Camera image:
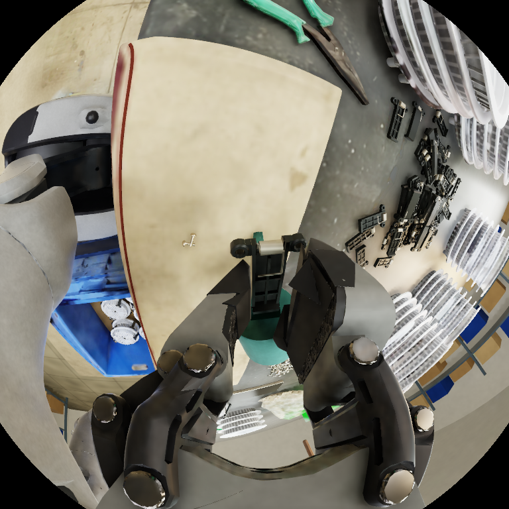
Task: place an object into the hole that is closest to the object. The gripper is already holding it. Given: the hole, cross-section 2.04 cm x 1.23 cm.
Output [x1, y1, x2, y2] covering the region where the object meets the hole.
[210, 240, 350, 380]
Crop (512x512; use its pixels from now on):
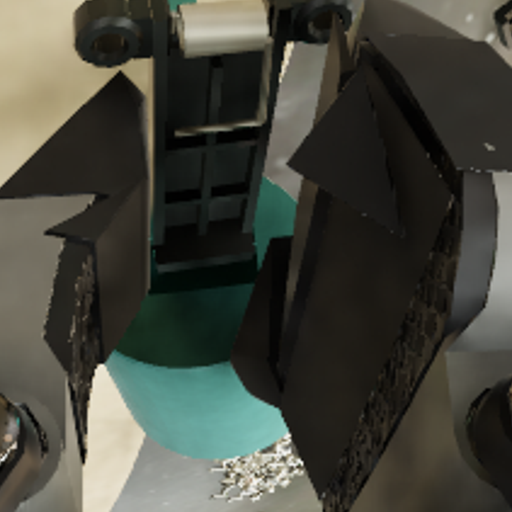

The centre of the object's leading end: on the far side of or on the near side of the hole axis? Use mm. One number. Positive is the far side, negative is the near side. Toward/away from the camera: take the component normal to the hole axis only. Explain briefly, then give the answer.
Leading end at [201, 247], hole at [191, 257]
Gap along the axis ≈ 3.7 mm
Pushed straight in, it lands at [204, 260]
Its miss has a component of 6.0 px to the near side
Scale that way ≈ 5.23 px/mm
Offset = 6.0 / 5.23 = 1.1 mm
=> -1.1

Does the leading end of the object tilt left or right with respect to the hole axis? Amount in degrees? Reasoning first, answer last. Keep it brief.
Leading end at [201, 247]
30 mm back along its center line: [213, 121]
If it were straight, that would be at [169, 109]
The difference has a component of 39.4 px right
At about 8.17 px/mm, that's 39.4 / 8.17 = 4.8 mm
Its tail end leans asin(4.8 / 30) = 9° that way, so its leading end points left
=> 9° left

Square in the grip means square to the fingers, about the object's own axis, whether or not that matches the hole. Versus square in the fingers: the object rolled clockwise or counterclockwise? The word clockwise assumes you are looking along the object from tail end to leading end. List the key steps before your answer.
Across its leading end, its midline runs from [152, 253] to [248, 240]
Square in the fingers, that would run from [152, 244] to [249, 249]
So it's rolled about 12° counterclockwise
=> Counterclockwise

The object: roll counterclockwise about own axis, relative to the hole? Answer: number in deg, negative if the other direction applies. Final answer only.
+7

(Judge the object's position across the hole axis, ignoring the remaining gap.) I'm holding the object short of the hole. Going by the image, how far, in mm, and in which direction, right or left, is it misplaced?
1.8 mm, right

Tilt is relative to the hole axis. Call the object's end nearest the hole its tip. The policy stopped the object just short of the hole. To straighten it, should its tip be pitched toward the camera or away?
Its tip should be pitched toward the camera.

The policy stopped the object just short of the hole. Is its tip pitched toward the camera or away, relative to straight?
Its tip is pitched away from the camera.
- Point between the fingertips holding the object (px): [208, 133]
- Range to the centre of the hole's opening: 12.2 cm
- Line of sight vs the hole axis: 35°
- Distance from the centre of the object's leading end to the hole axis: 2.2 mm
